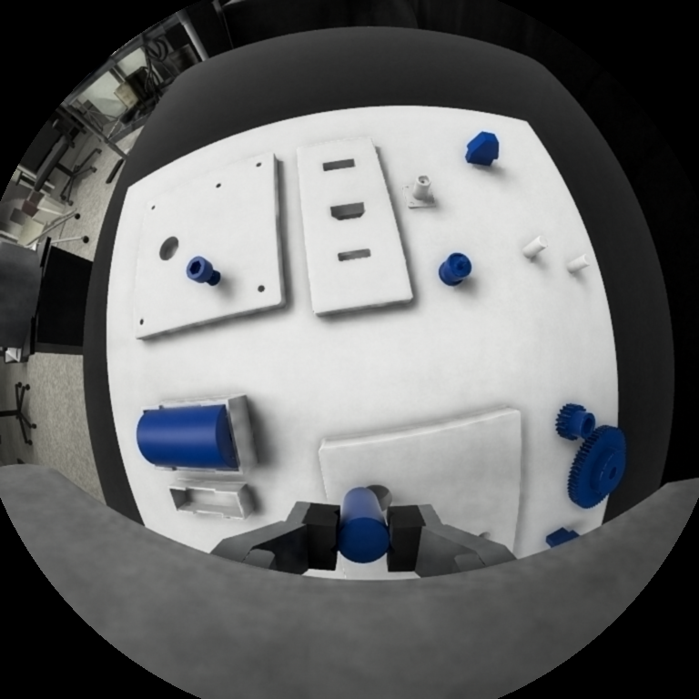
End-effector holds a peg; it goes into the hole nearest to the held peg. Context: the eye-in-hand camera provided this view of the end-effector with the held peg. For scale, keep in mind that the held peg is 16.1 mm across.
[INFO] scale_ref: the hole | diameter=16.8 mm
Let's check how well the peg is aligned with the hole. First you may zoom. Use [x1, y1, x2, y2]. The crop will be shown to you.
[280, 460, 470, 650]
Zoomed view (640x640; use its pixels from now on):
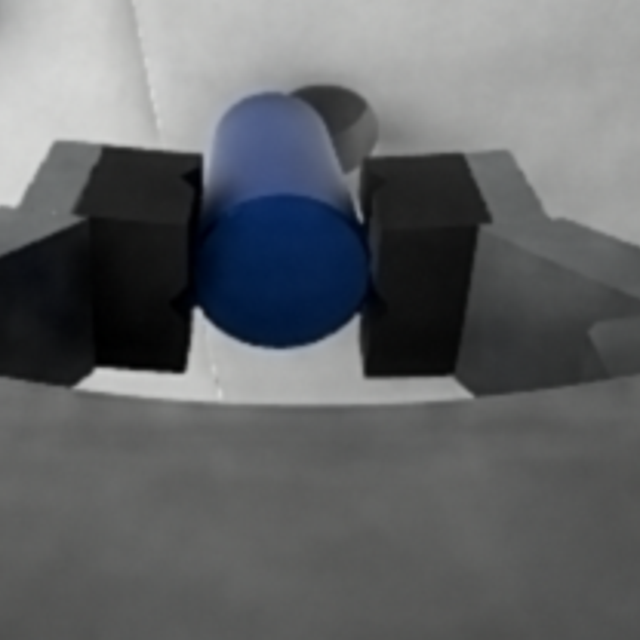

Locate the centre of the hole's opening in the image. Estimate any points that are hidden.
(321, 134)

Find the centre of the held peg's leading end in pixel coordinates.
(270, 145)

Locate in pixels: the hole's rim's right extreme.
(379, 131)

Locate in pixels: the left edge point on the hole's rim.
(263, 136)

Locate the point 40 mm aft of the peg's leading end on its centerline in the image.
(278, 242)

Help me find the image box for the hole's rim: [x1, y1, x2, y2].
[263, 85, 378, 180]

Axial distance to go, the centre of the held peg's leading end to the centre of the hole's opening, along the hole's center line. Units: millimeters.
6 mm

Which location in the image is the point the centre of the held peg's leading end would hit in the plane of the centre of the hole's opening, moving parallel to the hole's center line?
(271, 126)

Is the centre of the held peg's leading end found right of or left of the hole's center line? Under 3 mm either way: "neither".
Left

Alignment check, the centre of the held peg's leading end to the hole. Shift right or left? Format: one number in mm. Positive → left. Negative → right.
-7

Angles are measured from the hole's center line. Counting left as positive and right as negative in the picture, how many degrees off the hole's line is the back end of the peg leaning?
-2°

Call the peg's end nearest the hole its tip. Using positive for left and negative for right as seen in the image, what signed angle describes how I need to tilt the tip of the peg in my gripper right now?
-2°

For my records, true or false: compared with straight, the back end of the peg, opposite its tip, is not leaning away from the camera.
True

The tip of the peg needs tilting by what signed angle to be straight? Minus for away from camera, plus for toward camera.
+16°
